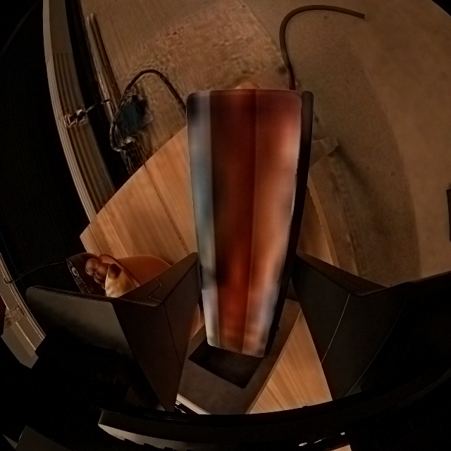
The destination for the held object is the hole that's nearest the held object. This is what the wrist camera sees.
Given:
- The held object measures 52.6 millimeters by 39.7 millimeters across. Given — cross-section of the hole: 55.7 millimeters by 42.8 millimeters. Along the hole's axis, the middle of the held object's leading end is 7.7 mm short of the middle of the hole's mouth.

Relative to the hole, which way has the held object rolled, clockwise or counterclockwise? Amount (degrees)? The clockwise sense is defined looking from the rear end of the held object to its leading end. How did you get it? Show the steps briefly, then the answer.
Across its leading end, its midline runs from (221, 316) to (274, 328)
Matched to the hole, that would run from (224, 312) to (272, 333)
So it's rolled about 14° counterclockwise
So: counterclockwise, 14 deg
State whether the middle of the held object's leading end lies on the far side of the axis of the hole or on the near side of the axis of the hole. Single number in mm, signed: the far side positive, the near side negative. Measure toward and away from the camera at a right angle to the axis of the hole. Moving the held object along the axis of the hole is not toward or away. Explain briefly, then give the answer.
Leading end at (247, 322), hole at (236, 343)
Gap along the axis ≈ 7.7 mm
Pushed straight in, it lands at (247, 328)
Its miss has a component of 15.1 px to the far side
Scale that way ≈ 1.13 px/mm
Offset = 15.1 / 1.13 = 13.4 mm
So: 13.4
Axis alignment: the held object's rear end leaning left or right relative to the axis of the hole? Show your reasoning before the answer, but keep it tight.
Leading end at (247, 322)
50 mm back along its center line: (252, 270)
If it were straight, that would be at (250, 269)
The difference has a component of 2.5 px right
At about 1.79 px/mm, that's 2.5 / 1.79 = 1.4 mm
Its rear end leans asin(1.4 / 50) = 2° that way, so its leading end points left
So: right
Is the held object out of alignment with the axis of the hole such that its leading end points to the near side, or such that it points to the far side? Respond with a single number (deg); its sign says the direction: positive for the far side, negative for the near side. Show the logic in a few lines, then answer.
Leading end at (247, 322)
50 mm back along its center line: (252, 270)
If it were straight, that would be at (250, 269)
The difference has a component of 1.0 px to the near side
At about 1.13 px/mm, that's 1.0 / 1.13 = 0.9 mm
Its rear end leans asin(0.9 / 50) = 1° that way, so its leading end points to the far side
So: 1
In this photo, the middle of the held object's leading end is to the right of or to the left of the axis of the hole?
right
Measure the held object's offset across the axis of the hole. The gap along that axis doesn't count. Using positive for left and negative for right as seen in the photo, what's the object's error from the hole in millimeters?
-7.3 mm
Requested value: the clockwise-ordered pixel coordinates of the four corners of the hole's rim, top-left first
(230, 307), (280, 326), (243, 389), (187, 358)
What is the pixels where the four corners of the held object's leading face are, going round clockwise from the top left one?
(231, 292), (279, 301), (267, 360), (208, 345)
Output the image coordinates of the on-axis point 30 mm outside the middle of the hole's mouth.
(236, 318)
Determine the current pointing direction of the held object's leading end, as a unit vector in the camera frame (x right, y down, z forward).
[0.01, 0.88, 0.48]
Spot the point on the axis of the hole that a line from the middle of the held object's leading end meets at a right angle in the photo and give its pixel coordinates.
(236, 338)
